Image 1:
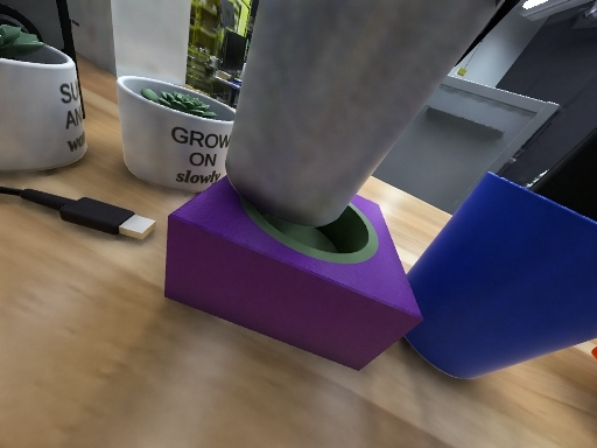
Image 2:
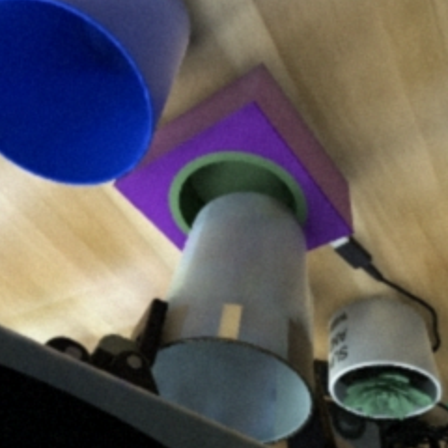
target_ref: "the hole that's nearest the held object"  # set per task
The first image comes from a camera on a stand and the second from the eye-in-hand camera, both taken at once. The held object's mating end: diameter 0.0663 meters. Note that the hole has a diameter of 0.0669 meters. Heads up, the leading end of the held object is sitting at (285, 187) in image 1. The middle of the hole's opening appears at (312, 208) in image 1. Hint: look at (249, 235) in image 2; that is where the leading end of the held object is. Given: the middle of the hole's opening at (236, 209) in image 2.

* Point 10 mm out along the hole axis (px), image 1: (320, 192)
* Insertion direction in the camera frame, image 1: [-0.36, 0.77, 0.53]
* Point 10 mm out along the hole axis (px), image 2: (234, 221)
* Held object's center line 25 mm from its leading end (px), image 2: (244, 266)
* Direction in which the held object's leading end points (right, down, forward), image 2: [0.12, -0.52, 0.85]
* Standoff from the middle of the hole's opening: 3.3 mm
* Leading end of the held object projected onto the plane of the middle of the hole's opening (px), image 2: (249, 232)
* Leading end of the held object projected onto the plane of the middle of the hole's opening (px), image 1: (283, 192)

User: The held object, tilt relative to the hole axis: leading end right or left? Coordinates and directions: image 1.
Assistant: Left

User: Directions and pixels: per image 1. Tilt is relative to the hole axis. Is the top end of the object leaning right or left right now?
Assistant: Right

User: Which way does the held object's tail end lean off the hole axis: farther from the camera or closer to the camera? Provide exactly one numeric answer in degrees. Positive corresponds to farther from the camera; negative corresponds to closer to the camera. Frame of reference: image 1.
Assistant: -3

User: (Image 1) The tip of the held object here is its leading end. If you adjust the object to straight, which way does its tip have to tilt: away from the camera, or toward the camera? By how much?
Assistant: Toward the camera, 3 degrees

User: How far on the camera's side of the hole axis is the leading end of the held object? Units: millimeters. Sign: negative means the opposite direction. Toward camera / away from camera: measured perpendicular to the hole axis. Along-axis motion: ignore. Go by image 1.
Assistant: -3.4

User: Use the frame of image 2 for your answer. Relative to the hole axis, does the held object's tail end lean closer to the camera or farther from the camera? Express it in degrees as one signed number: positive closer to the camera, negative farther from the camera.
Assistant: +5

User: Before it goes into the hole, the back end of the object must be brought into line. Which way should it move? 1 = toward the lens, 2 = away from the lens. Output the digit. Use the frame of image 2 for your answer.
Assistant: 2
